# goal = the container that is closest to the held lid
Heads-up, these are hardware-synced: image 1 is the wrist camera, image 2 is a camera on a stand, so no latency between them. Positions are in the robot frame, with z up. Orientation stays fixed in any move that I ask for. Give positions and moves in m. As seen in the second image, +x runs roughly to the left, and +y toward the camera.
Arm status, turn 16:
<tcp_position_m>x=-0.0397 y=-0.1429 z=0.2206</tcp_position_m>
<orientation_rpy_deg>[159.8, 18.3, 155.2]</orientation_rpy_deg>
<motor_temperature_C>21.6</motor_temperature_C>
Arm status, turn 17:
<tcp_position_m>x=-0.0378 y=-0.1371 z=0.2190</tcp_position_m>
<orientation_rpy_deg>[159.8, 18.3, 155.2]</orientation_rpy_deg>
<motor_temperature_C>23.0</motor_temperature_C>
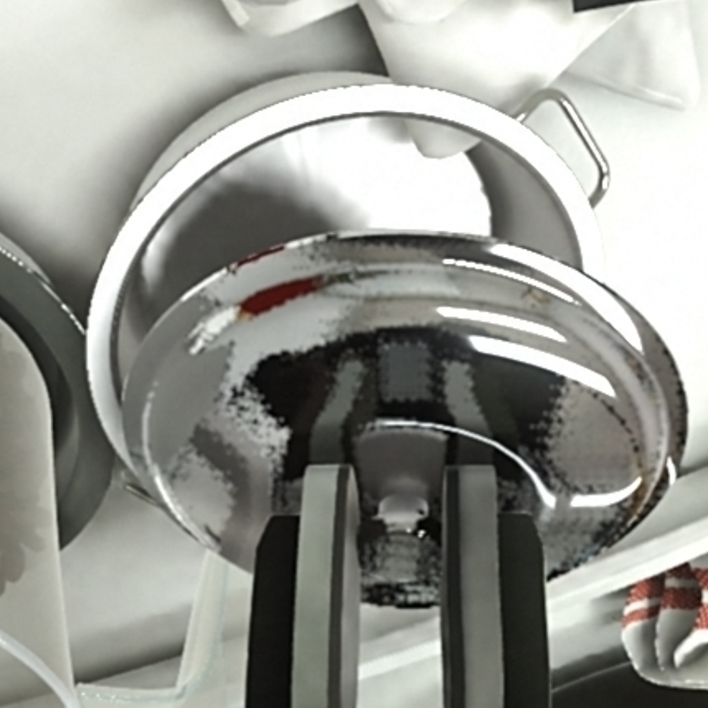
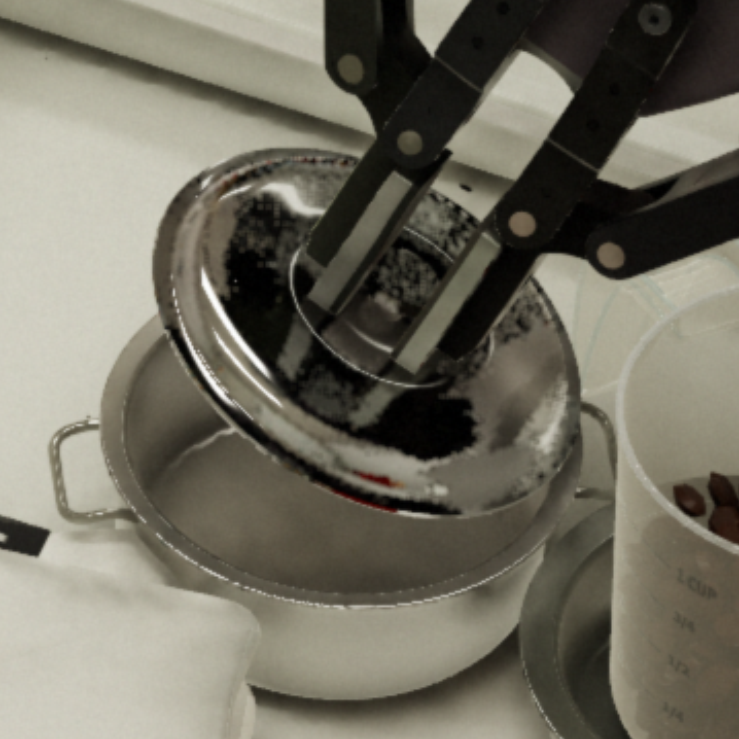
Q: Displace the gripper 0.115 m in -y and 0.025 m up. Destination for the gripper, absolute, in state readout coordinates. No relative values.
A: x=-0.0378 y=-0.2521 z=0.2440
